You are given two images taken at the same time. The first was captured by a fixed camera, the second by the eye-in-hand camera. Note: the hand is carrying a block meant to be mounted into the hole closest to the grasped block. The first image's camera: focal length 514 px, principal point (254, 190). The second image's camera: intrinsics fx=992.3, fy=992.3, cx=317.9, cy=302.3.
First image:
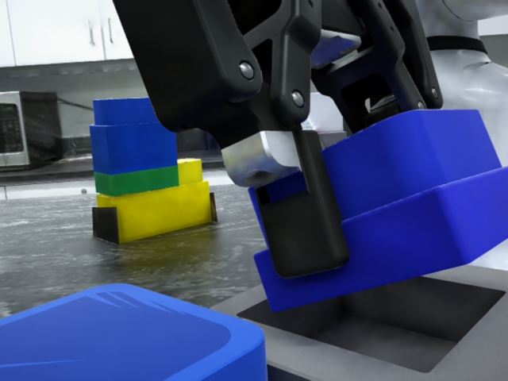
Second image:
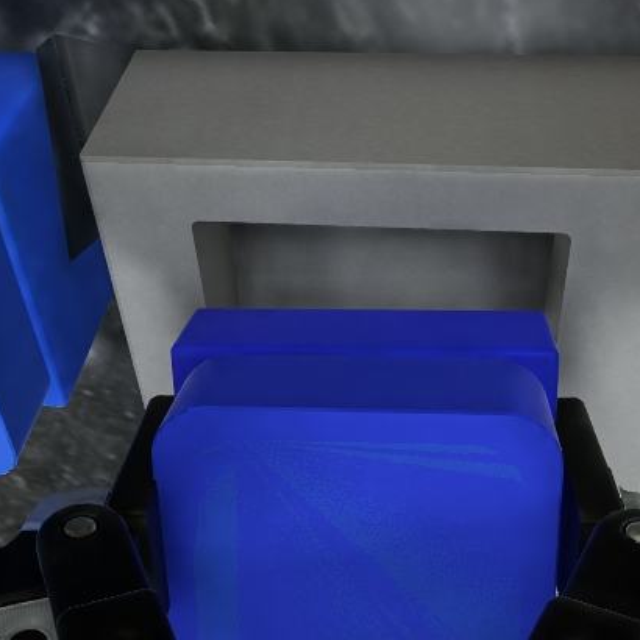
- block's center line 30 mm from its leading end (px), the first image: (372, 174)
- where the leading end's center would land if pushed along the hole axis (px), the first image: (407, 312)
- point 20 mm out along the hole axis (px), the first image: (371, 244)
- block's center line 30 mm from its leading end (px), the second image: (358, 557)
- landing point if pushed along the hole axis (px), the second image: (375, 405)
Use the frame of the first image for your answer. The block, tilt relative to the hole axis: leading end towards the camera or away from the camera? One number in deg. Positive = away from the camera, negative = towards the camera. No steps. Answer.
-13
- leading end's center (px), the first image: (406, 264)
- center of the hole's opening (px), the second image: (379, 361)
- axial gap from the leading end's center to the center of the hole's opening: 15.5 mm
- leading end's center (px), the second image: (368, 466)
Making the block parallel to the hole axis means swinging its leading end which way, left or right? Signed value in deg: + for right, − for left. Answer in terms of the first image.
-19
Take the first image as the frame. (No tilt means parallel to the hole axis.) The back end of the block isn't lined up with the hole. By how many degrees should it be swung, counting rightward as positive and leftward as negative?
+19°
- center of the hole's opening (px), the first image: (372, 303)
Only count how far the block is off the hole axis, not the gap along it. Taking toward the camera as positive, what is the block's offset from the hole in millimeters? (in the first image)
6.7 mm
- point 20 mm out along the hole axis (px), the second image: (370, 441)
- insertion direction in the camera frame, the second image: [0.13, -0.67, 0.73]
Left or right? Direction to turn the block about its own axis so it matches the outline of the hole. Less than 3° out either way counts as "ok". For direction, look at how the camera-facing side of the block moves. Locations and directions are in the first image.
ok
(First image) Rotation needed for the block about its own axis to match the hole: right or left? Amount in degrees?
left, 1°
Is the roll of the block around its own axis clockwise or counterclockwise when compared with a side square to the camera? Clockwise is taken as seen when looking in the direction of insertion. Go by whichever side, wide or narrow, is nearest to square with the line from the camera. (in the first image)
clockwise
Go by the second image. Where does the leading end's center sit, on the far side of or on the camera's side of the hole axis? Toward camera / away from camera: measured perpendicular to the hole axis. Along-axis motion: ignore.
far side
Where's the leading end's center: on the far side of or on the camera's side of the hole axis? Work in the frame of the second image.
far side
